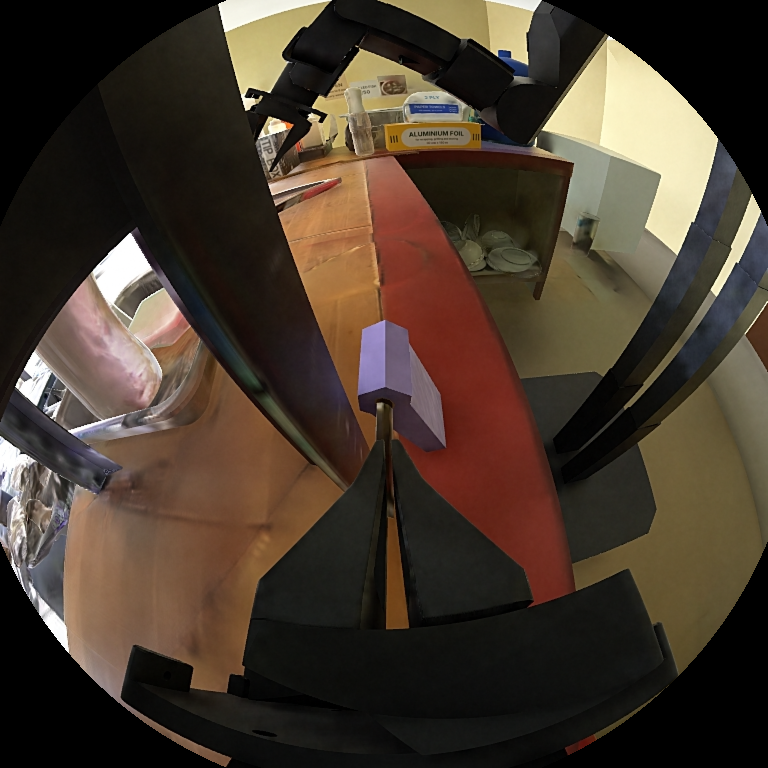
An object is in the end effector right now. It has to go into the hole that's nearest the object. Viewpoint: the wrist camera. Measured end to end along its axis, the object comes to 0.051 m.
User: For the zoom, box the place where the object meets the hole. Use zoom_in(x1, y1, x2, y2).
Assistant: zoom_in(350, 380, 450, 480)
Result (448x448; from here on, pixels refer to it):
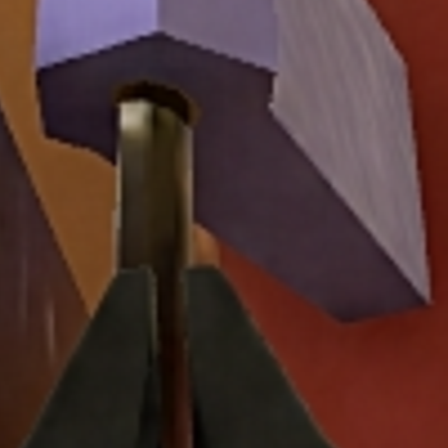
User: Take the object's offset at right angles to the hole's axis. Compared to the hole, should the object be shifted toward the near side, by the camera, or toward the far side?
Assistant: Toward the far side, 2.1 mm.
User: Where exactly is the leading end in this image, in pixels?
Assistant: (154, 118)
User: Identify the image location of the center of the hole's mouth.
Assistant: (155, 106)
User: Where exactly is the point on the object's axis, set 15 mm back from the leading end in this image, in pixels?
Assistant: (154, 250)
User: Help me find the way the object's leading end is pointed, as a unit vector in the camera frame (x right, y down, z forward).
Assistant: [0.00, -0.80, 0.60]
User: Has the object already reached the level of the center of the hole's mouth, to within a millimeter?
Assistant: no
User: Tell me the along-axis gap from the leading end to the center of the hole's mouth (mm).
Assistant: 2.8 mm
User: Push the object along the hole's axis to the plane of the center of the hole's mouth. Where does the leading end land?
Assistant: (154, 95)
